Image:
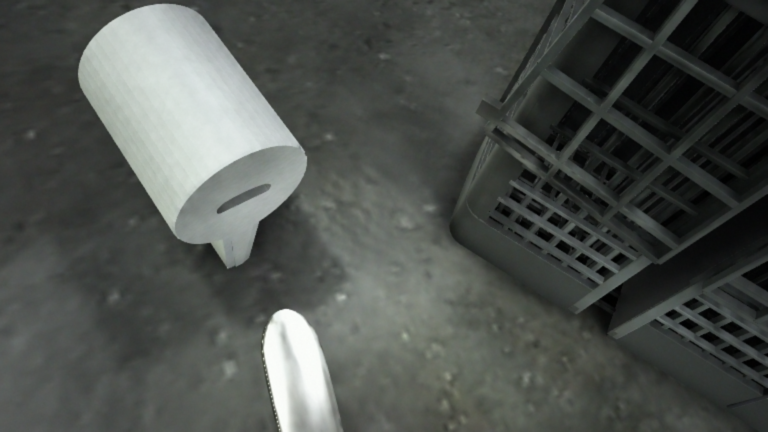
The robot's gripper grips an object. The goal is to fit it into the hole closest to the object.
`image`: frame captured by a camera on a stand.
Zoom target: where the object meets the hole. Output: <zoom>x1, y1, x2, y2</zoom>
<zoom>70, 100, 370, 400</zoom>
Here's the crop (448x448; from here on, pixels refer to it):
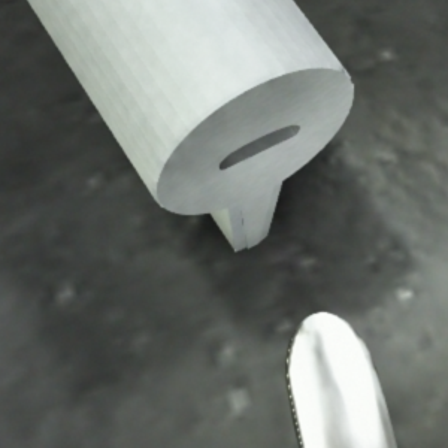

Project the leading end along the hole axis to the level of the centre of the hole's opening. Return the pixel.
(211, 159)

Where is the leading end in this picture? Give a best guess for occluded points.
(316, 315)

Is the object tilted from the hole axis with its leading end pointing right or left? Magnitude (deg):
right, 19°

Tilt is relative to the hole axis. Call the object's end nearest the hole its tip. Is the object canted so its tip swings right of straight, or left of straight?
Right

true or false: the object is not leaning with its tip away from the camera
false

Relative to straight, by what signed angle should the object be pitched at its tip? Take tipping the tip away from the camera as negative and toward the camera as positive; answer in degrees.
+6°

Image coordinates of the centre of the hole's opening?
(260, 144)

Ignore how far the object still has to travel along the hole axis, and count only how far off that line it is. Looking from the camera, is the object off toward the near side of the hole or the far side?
Near side

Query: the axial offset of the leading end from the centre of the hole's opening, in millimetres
28.7 mm

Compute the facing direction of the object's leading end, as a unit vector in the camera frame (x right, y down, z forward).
[-0.29, -0.86, 0.42]

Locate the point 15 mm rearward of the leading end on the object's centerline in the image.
(341, 420)

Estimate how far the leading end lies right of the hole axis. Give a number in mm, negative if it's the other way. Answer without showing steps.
-7.2

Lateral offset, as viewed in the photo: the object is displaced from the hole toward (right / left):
Left
